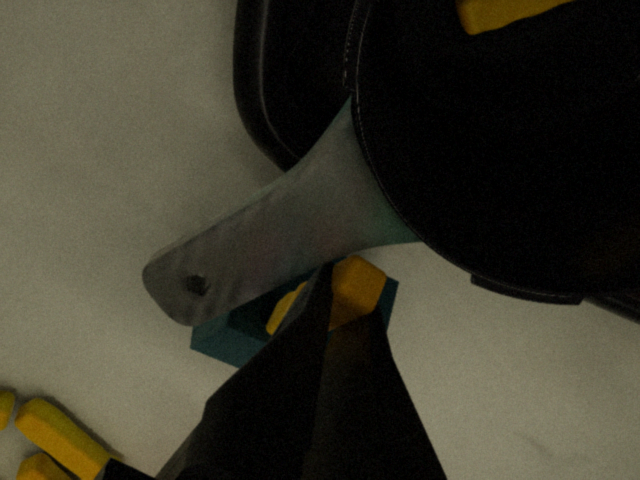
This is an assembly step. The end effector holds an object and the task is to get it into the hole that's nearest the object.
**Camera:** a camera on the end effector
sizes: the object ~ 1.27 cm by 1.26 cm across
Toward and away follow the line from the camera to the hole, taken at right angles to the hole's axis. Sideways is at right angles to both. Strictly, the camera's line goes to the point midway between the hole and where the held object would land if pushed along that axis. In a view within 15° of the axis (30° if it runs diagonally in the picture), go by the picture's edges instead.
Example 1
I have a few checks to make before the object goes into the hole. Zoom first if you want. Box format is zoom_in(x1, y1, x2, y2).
zoom_in(210, 250, 380, 420)
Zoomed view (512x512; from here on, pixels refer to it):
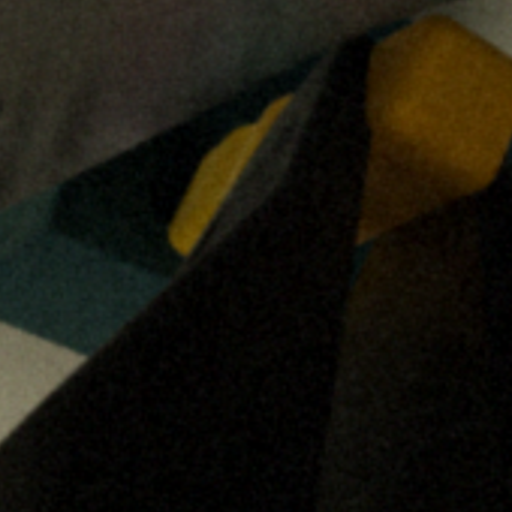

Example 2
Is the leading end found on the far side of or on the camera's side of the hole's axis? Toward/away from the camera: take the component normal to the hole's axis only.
camera's side

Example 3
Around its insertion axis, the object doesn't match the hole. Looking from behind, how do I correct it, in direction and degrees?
Counter-clockwise by 8°

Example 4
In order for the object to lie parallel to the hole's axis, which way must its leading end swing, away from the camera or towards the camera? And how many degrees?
0°

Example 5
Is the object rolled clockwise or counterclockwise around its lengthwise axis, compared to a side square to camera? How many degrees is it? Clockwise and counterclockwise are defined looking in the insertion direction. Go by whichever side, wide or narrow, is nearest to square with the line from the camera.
counterclockwise, 33°
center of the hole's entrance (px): [221, 175]
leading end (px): [222, 224]
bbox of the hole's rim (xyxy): [144, 92, 295, 260]
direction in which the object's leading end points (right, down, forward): [-0.43, 0.30, 0.85]
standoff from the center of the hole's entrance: 2.0 mm
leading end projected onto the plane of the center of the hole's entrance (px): [214, 228]
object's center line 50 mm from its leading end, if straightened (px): [452, 99]
